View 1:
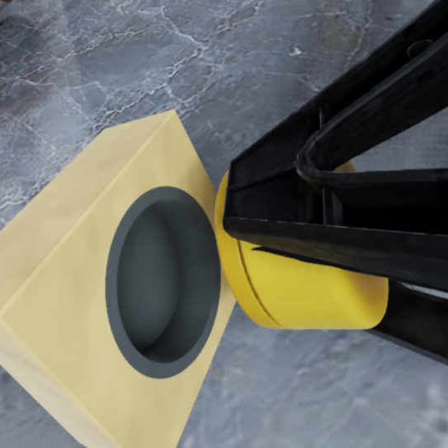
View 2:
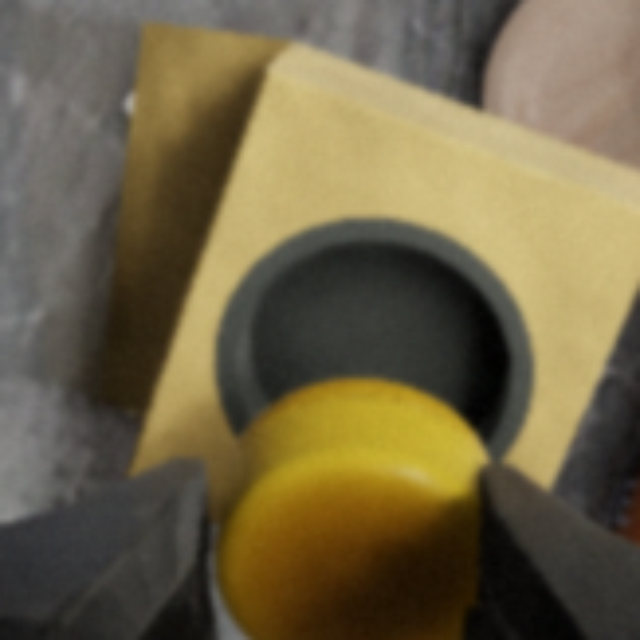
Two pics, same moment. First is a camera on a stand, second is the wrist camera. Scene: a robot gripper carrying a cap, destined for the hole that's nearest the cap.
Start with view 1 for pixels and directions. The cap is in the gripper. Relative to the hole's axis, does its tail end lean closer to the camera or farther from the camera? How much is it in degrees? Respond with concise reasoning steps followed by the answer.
If it were straight, the cap would be seen about 65° from end-on
It's seen about 64° from end-on
Its tail end leans 65 - 64 = 1° closer to the camera, so its leading end points farther from the camera
Answer: Closer, 1°

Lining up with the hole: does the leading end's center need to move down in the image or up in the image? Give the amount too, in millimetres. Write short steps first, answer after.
Leading end at x=259, y=242, hole at x=172, y=277
Gap along the axis ≈ 17.5 mm
Pushed straight in, it lands at x=182, y=241
Its miss has a component of 37.4 px up in the image
Scale that way ≈ 4.73 px/mm
Offset = 37.4 / 4.73 = 7.9 mm
Answer: Down, 7.9 mm

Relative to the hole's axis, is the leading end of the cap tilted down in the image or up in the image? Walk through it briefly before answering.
Leading end at x=259, y=242
10 mm back along its center line: x=315, y=234
If it were straight, that would be at x=316, y=243
The difference has a component of 8.3 px up in the image
At about 5.96 px/mm, that's 8.3 / 5.96 = 1.4 mm
Its tail end leans asin(1.4 / 10) = 8° that way, so its leading end points down in the image
Answer: Down

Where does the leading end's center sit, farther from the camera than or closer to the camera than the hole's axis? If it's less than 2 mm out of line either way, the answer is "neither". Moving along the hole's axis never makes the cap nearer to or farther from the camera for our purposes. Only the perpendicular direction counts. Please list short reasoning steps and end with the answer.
View 1: leading end at x=259, y=242, hole at x=172, y=277
View 2: leading end at x=359, y=496, hole at x=372, y=372
Let g be the gap along the axis, d the offset away from view 1's camera, and s the offset downward in view 1
s ≈ -7.9 mm
In view 1 it looks 15.6 mm out along the axis: 0.8 g + 0.6 d + 0.04 s = 15.6
In view 2 it looks 2.0 mm across the axis (right is positive): -0.81 d - 0.58 s = 2.0
Solving: g = 17.5 mm, d = 3.2 mm
Answer: Farther

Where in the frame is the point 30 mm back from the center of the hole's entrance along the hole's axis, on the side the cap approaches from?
x=329, y=293

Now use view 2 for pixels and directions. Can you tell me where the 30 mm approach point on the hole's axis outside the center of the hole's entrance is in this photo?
x=347, y=472

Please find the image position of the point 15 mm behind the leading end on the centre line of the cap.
x=357, y=571

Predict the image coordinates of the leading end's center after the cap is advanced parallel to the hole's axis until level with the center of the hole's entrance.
x=373, y=437

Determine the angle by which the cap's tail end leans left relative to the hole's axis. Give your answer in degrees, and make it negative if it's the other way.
-6

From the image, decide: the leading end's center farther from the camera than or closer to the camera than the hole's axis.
Farther
